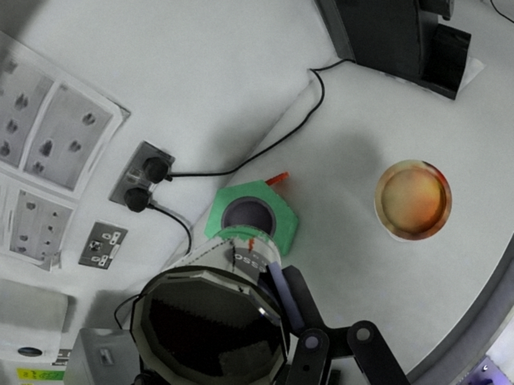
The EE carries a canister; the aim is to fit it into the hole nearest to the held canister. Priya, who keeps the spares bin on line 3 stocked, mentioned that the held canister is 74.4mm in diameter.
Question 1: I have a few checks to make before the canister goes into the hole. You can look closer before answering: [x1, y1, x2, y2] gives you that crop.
[140, 145, 380, 385]
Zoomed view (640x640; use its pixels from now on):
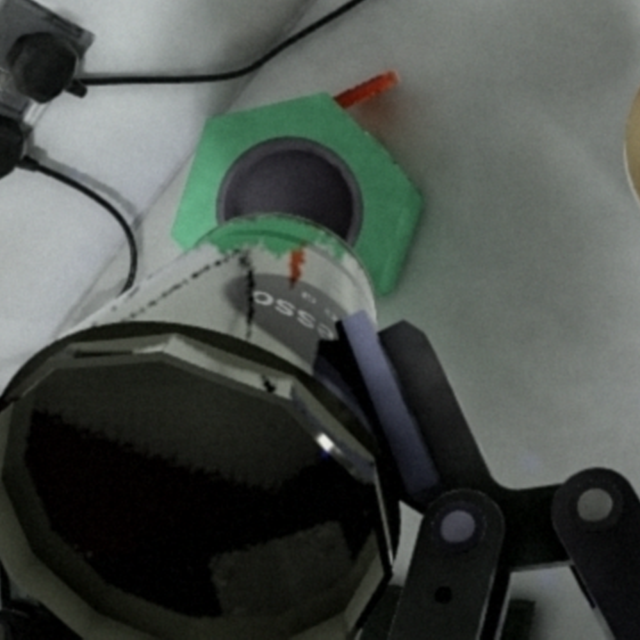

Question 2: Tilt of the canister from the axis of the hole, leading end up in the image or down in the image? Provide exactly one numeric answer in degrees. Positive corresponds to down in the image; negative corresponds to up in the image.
-5.8

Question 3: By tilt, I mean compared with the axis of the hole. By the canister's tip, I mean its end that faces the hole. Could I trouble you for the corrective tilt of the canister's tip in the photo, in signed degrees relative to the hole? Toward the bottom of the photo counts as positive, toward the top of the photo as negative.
+5.8°

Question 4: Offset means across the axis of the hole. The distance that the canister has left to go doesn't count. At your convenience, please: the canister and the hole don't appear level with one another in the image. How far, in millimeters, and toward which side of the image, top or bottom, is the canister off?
Toward the bottom, 34 mm

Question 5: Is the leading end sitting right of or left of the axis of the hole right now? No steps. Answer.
right

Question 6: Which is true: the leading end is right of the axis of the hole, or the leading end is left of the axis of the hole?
right

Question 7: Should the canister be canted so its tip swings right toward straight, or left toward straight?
Left

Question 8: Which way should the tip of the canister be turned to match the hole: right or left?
Left
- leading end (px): [272, 315]
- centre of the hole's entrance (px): [289, 210]
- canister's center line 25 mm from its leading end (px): [261, 338]
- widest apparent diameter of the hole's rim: 132 px
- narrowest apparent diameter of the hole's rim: 130 px
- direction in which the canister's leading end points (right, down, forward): [0.06, 0.01, 1.00]

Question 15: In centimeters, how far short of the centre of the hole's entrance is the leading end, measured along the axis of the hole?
Unclear from nearly end-on: about 12.5 to 16.2 cm. A look from the side would help.
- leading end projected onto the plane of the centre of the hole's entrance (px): [295, 267]
